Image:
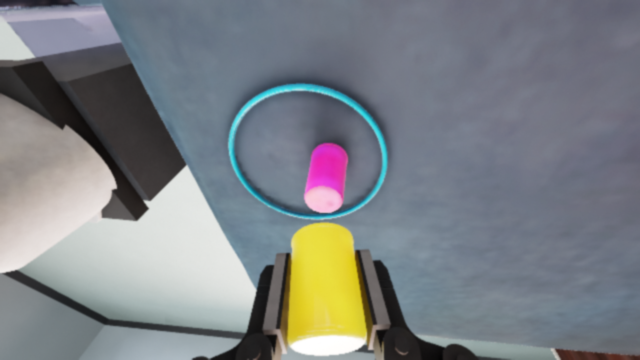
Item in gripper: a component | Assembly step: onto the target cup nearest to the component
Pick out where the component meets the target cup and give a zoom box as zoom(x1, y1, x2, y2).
zoom(180, 90, 450, 360)
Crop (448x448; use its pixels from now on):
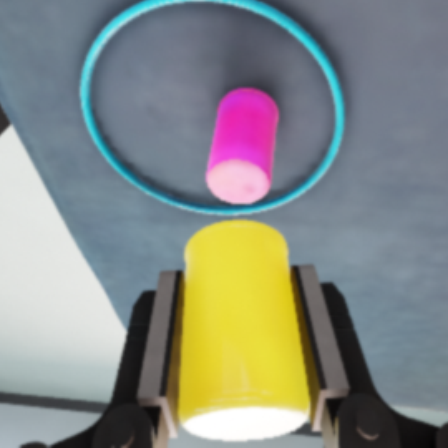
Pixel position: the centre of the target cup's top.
(237, 184)
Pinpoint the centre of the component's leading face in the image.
(236, 252)
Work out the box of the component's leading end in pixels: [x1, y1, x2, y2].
[185, 219, 287, 280]
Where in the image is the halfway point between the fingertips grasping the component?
(238, 301)
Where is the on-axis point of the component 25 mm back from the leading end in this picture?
(239, 321)
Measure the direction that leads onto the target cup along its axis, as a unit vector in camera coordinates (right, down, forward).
[0.11, -0.63, 0.77]
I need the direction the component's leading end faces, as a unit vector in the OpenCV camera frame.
[-0.04, -0.63, 0.77]
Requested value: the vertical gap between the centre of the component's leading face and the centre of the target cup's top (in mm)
33.1 mm
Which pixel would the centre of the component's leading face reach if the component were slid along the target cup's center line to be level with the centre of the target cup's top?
(244, 188)
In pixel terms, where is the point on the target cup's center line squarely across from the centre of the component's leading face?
(228, 248)
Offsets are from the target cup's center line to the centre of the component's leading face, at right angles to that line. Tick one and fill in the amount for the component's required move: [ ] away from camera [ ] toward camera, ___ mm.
Toward camera, 1.9 mm
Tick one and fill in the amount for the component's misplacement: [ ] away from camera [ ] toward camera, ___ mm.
Away from camera, 1.9 mm
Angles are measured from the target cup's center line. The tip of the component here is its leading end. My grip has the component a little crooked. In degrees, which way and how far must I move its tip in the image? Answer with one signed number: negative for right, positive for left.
-9°
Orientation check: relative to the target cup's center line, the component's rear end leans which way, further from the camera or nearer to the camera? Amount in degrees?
nearer, 1°
